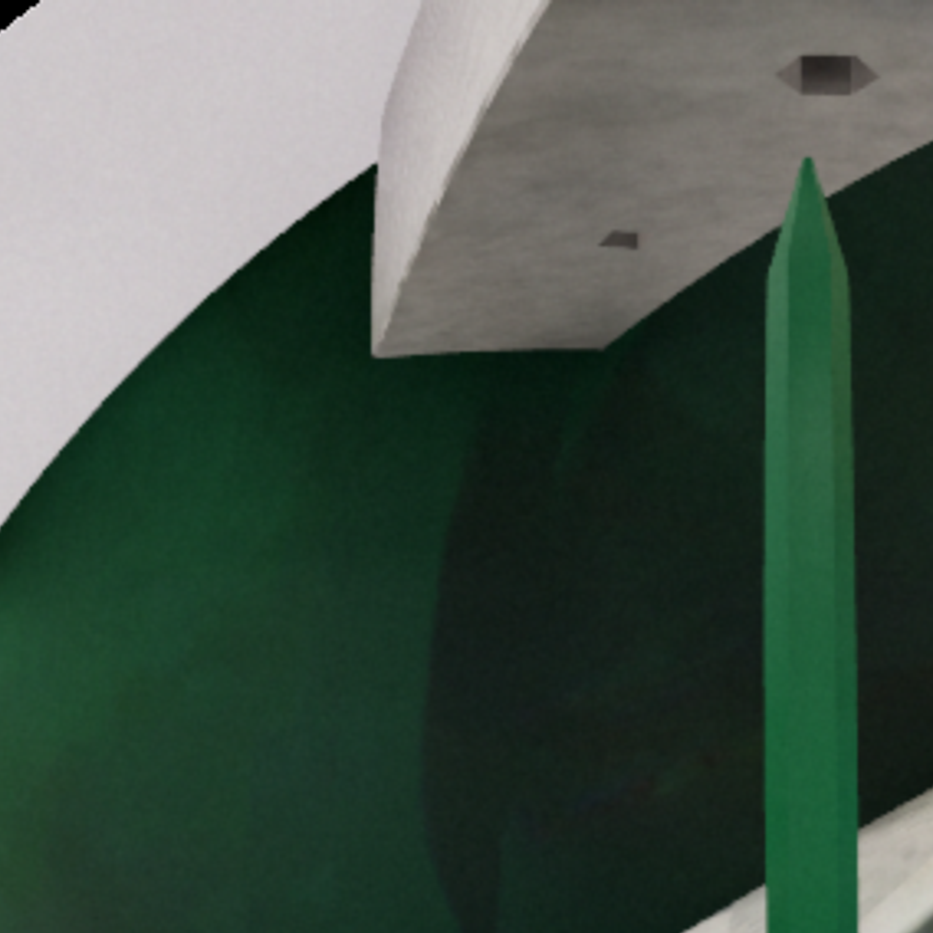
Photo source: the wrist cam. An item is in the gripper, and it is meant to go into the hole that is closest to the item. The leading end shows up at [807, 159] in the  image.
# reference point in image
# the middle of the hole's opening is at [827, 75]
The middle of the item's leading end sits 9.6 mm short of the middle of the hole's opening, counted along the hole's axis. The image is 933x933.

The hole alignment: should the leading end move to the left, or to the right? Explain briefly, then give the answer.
Leading end at [807, 159], hole at [827, 75]
Gap along the axis ≈ 9.6 mm
Pushed straight in, it lands at [806, 87]
Its miss has a component of 20.8 px to the left
Scale that way ≈ 10.38 px/mm
Offset = 20.8 / 10.38 = 2.0 mm
So: Right

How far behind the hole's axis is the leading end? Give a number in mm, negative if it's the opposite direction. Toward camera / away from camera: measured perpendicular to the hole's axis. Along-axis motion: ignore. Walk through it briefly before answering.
Leading end at [807, 159], hole at [827, 75]
Gap along the axis ≈ 9.6 mm
Pushed straight in, it lands at [806, 87]
Its miss has a component of 11.9 px away from the viewer
Scale that way ≈ 4.56 px/mm
Offset = 11.9 / 4.56 = 2.6 mm
So: +2.6

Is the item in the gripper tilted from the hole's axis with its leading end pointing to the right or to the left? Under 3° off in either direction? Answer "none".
none

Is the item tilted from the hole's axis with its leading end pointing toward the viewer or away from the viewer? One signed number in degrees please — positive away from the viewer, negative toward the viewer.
+19
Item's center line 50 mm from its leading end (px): [809, 591]
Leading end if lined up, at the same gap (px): [828, 148]
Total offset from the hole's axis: 3.3 mm
